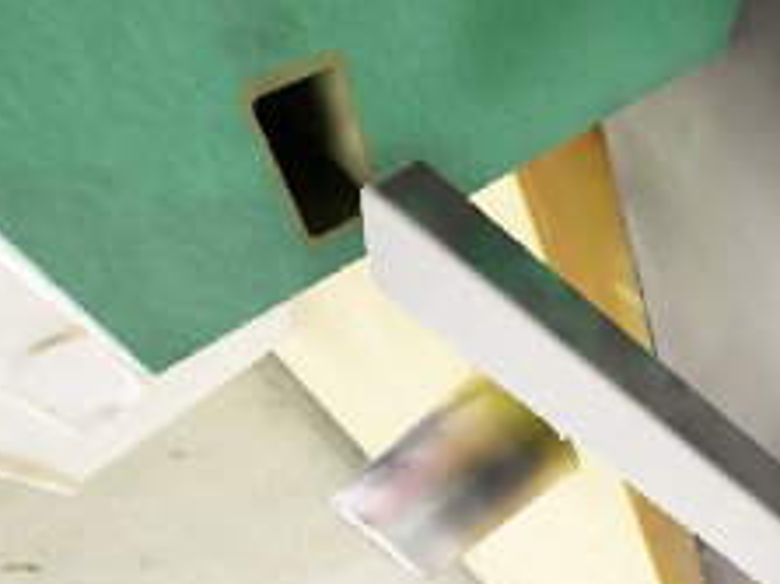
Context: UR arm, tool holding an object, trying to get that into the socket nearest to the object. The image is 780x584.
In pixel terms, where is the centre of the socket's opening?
[323, 160]
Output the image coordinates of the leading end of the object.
[384, 220]
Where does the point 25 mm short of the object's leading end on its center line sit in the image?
[581, 378]
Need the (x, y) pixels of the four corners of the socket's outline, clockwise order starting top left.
[248, 100], [338, 63], [378, 204], [311, 240]
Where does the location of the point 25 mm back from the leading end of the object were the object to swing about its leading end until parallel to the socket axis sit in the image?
[567, 390]
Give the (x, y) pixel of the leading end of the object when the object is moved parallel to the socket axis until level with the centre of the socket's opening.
[331, 171]
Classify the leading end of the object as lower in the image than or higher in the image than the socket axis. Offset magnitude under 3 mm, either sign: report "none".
none
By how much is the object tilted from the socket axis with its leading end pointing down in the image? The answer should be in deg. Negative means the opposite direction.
+5
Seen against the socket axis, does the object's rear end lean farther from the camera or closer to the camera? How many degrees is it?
3° farther
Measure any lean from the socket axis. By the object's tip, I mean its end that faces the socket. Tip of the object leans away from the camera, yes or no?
No
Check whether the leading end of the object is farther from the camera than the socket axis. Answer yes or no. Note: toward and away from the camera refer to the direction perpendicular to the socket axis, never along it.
Yes
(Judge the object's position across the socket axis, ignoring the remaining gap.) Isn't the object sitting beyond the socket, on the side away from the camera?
Yes
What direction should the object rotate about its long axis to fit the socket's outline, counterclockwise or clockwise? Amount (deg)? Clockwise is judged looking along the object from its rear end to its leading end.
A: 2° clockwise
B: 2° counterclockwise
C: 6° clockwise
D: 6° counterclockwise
D
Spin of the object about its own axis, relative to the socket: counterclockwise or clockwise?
Clockwise
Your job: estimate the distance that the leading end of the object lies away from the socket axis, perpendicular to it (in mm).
2
